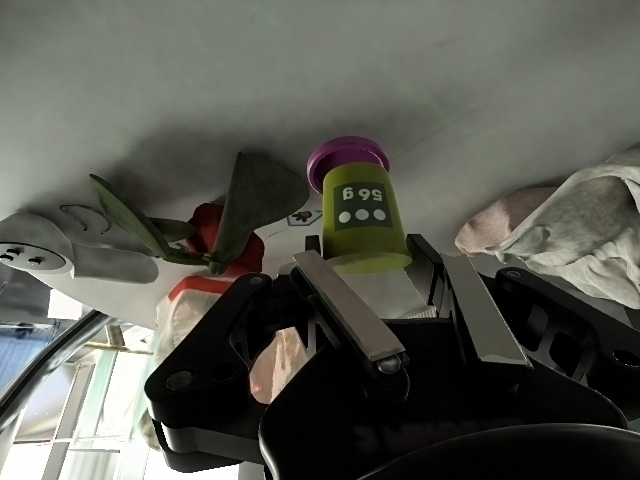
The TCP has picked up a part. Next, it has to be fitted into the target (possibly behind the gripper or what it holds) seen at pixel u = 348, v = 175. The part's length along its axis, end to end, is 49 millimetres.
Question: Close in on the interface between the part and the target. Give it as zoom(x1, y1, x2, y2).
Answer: zoom(210, 60, 460, 310)
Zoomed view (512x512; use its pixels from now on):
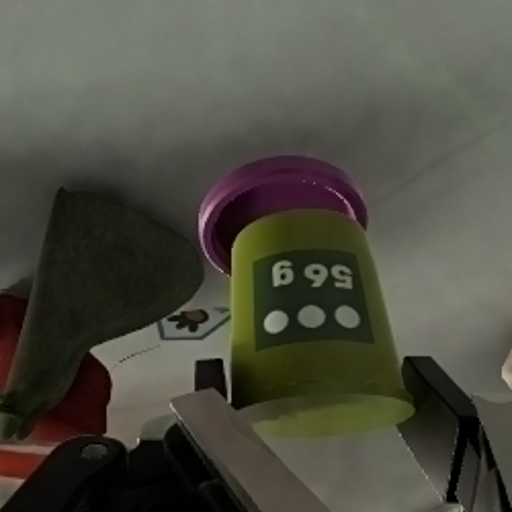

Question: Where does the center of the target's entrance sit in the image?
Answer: (283, 236)

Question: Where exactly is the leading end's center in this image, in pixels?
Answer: (299, 243)

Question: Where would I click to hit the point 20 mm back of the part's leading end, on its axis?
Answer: (303, 311)

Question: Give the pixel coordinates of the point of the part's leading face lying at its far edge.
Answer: (302, 273)

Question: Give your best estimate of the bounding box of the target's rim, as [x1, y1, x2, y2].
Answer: [212, 181, 354, 281]

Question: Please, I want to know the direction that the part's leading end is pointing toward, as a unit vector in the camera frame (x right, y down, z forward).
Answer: [-0.03, -0.95, 0.31]

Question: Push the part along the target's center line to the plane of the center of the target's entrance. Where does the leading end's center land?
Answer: (295, 210)

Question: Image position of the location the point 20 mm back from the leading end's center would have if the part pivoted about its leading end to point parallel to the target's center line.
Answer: (306, 302)

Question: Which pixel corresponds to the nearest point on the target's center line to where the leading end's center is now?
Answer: (286, 268)

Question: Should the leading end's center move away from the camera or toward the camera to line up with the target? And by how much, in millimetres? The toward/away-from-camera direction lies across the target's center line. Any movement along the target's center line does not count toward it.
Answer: 9.9 mm away

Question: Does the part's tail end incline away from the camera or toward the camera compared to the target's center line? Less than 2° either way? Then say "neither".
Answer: away

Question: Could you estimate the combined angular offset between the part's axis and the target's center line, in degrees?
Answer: 13
